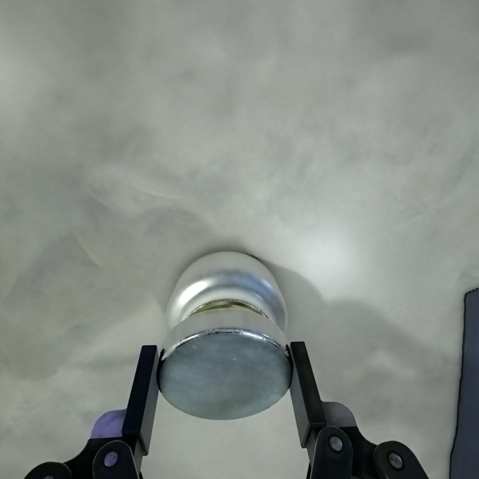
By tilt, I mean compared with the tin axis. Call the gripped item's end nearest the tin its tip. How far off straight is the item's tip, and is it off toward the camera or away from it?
14.0°, toward the camera

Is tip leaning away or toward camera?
toward

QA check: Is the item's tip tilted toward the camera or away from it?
The tip is tilted 14.0° toward the camera.

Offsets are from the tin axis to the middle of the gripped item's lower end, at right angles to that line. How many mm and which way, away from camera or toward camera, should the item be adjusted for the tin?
9.3 mm away from the camera.

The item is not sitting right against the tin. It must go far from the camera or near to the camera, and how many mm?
Far from the camera, by 9.3 mm.

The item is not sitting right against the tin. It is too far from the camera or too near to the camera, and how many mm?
Too near to the camera, by 9.3 mm.
